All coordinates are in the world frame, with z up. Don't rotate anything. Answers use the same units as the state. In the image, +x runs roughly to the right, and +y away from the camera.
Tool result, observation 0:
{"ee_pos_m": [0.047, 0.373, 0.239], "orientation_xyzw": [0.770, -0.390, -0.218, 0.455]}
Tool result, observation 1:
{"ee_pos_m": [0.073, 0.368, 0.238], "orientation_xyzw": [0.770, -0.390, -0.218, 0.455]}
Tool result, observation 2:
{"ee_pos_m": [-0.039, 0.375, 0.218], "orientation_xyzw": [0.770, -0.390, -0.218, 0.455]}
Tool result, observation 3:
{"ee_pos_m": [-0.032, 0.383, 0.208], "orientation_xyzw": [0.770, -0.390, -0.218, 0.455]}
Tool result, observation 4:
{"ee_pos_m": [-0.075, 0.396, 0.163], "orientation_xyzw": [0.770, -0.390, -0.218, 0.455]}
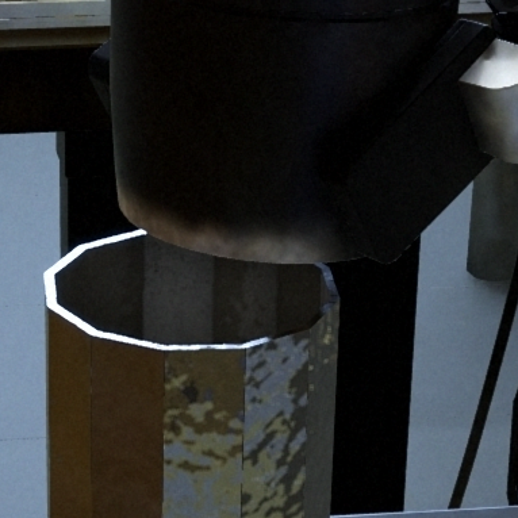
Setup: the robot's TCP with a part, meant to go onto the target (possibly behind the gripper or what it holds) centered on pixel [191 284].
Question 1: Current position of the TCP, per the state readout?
[-0.075, 0.396, 0.163]

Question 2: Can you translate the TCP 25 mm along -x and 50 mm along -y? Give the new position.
[-0.100, 0.346, 0.163]

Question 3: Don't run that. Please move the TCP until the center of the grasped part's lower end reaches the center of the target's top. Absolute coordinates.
[-0.088, 0.383, 0.155]
